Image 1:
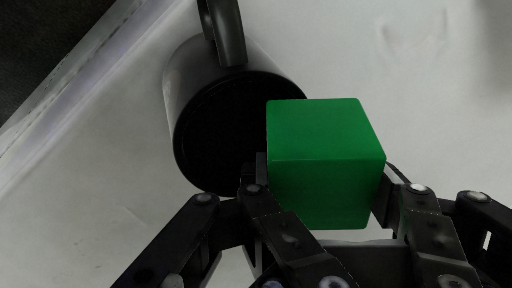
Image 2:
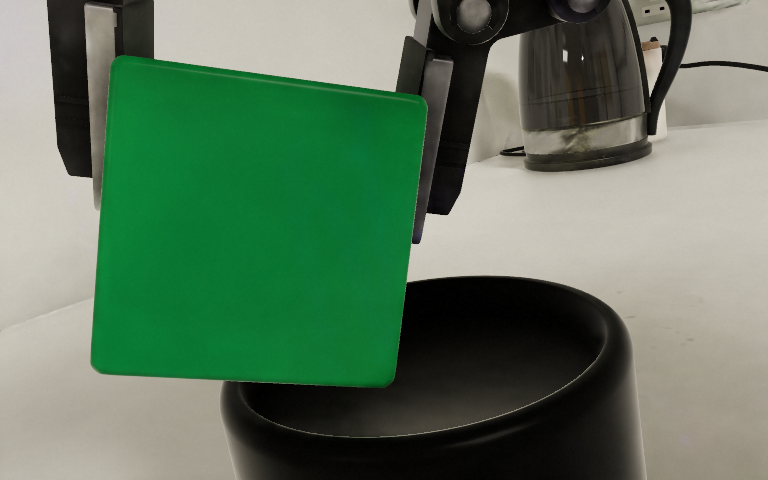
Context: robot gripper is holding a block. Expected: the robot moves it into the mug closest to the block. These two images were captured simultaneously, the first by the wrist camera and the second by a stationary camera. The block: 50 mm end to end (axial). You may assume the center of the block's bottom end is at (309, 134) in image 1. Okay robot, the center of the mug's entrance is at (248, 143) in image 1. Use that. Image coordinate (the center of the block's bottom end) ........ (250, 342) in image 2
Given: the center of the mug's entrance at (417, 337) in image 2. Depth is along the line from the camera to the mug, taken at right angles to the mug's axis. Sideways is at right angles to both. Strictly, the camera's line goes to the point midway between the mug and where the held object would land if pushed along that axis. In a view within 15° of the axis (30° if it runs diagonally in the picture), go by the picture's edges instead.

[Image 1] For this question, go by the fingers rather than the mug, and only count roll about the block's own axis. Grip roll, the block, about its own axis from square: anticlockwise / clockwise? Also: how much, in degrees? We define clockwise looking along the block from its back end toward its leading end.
1 degree anticlockwise

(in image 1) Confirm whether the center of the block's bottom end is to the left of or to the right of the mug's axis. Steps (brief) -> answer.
Leading end at (309, 134), mug at (248, 143)
Gap along the axis ≈ 8.9 mm
Pushed straight in, it lands at (302, 127)
Its miss has a component of 54.5 px to the right
Scale that way ≈ 1.67 px/mm
Offset = 54.5 / 1.67 = 32.6 mm
=> Right
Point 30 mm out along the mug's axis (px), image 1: (264, 174)
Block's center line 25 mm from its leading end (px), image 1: (314, 163)
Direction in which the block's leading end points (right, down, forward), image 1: [0.01, -0.62, 0.78]
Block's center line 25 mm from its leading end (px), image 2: (261, 219)
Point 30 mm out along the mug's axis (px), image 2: (395, 203)
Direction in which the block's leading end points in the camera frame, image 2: [-0.11, 0.99, 0.11]
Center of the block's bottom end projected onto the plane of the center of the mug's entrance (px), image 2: (259, 382)

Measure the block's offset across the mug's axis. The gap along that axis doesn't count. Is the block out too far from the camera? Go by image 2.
No

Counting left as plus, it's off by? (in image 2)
34.3 mm

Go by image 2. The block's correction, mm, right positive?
34.3 mm
